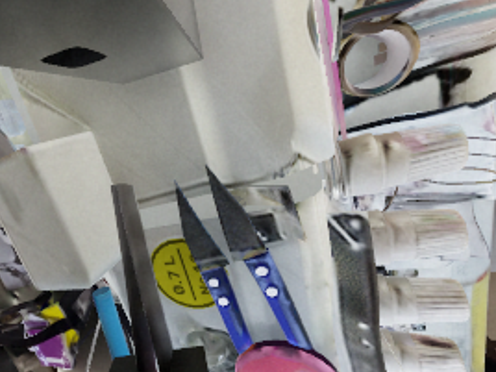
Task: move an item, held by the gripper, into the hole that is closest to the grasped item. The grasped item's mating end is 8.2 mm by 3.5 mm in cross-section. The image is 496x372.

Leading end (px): (122, 185)
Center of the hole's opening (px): (76, 58)
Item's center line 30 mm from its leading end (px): (149, 321)
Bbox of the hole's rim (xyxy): [34, 44, 110, 69]
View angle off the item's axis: 83 degrees
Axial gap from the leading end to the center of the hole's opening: 25 mm
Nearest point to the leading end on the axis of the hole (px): (116, 189)
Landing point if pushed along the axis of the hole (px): (85, 59)

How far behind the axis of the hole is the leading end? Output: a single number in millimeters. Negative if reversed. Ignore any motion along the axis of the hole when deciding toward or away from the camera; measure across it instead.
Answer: 2

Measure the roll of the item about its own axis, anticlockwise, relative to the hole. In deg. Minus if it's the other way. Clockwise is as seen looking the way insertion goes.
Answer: -1

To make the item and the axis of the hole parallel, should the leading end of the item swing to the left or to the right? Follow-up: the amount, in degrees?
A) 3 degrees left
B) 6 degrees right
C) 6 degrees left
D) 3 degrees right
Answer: C

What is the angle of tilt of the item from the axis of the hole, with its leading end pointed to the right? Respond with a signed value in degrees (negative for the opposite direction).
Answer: 6

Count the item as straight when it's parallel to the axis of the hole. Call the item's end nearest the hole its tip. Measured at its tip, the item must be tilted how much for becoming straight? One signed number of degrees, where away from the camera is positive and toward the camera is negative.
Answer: -18°

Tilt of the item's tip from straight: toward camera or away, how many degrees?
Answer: Away, 18°
